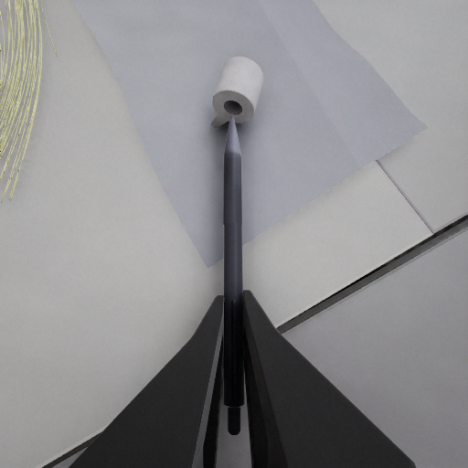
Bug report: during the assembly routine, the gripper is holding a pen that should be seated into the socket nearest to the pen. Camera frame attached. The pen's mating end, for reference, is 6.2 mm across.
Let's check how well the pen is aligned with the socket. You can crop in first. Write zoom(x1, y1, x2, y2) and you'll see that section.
zoom(180, 70, 280, 170)
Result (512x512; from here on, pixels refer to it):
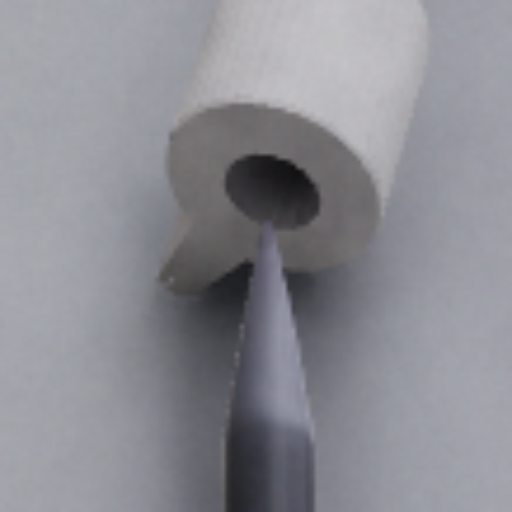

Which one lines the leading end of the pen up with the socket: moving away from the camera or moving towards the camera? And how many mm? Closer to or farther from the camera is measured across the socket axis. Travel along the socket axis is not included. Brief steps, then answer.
Leading end at (266, 222), socket at (272, 193)
Gap along the axis ≈ 1.9 mm
Pushed straight in, it lands at (271, 207)
Its miss has a component of 13.5 px away from the camera
Scale that way ≈ 6.89 px/mm
Offset = 13.5 / 6.89 = 2.0 mm
So: towards, 2.0 mm

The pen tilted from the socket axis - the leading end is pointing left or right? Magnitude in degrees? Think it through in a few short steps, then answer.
Leading end at (266, 222)
20 mm back along its center line: (268, 396)
If it were straight, that would be at (214, 391)
The difference has a component of 53.1 px right
At about 10.42 px/mm, that's 53.1 / 10.42 = 5.1 mm
Its tail end leans asin(5.1 / 20) = 15° that way, so its leading end points left
So: left, 15°

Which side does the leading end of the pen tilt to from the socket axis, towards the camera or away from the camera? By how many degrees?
away, 3°

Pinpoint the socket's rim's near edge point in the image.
(283, 158)

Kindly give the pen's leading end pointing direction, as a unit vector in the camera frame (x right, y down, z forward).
[-0.01, -0.96, 0.27]

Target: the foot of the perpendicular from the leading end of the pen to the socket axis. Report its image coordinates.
(267, 208)

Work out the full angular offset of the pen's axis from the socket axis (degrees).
15°
